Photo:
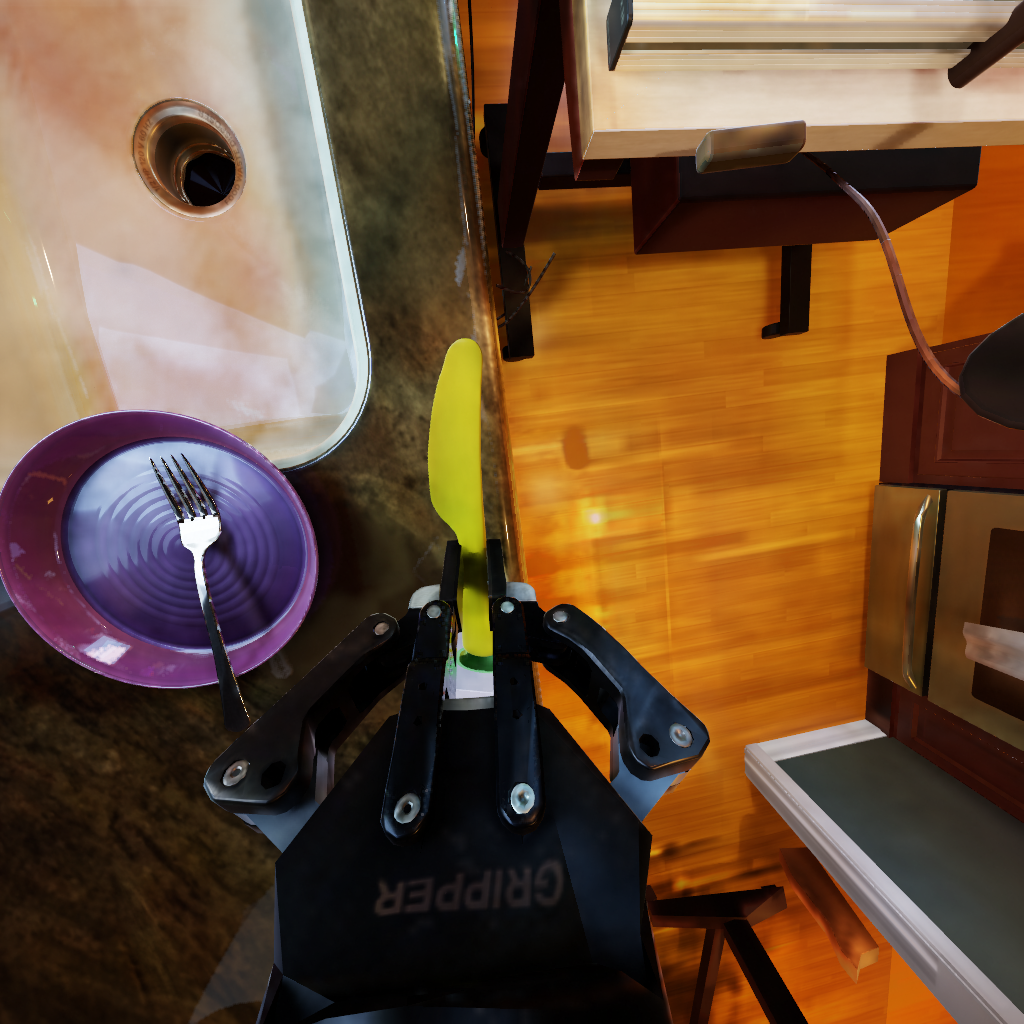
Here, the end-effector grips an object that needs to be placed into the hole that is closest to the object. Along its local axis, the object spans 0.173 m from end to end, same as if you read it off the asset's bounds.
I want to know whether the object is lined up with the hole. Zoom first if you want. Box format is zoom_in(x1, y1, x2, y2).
zoom_in(420, 560, 550, 690)
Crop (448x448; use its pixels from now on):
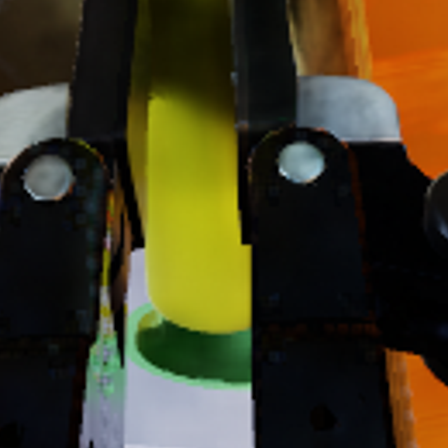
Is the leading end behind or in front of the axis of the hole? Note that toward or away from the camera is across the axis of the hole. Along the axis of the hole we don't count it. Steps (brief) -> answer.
Leading end at [217, 324], hole at [218, 342]
Gap along the axis ≈ 0.3 mm
Pushed straight in, it lands at [217, 325]
Its miss has a component of 16.2 px away from the viewer
Scale that way ≈ 5.25 px/mm
Offset = 16.2 / 5.25 = 3.1 mm
So: Behind
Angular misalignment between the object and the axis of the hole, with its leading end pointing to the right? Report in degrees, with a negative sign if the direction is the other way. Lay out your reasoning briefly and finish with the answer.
Leading end at [217, 324]
50 mm back along its center line: [201, 127]
If it were straight, that would be at [244, 134]
The difference has a component of 44.0 px to the left
At about 6.56 px/mm, that's 44.0 / 6.56 = 6.7 mm
Its rear end leans asin(6.7 / 50) = 8° that way, so its leading end points to the right
So: 8
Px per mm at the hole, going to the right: 5.7
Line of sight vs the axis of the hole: 32 degrees
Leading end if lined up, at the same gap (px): [219, 341]
